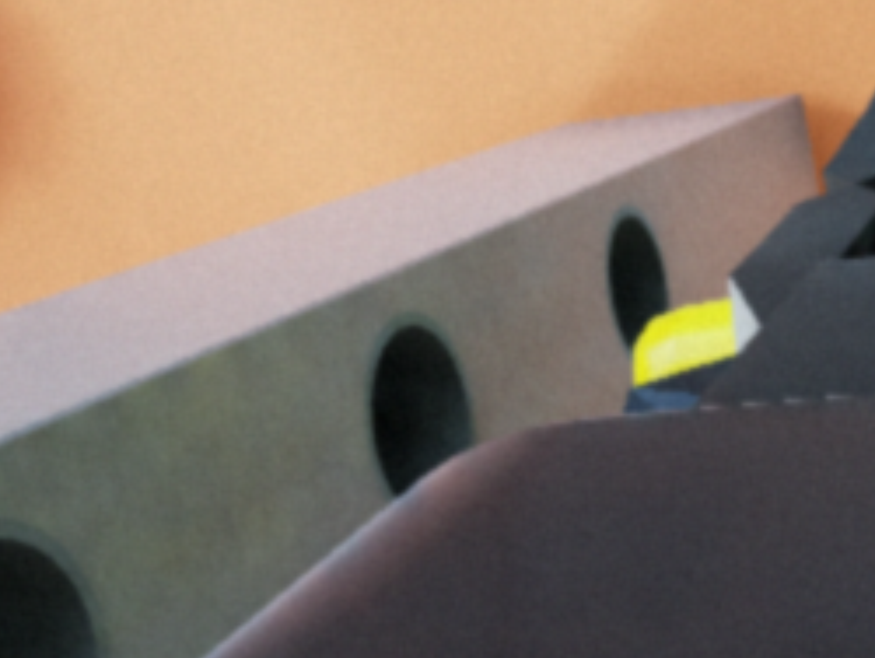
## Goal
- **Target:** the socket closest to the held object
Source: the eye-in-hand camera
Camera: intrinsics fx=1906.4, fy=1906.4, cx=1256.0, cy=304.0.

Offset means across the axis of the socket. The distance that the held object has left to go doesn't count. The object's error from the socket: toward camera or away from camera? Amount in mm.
Toward camera, 3.9 mm.

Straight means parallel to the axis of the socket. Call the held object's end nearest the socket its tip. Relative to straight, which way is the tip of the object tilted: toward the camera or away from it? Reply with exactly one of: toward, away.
toward

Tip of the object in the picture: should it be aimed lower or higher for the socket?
higher
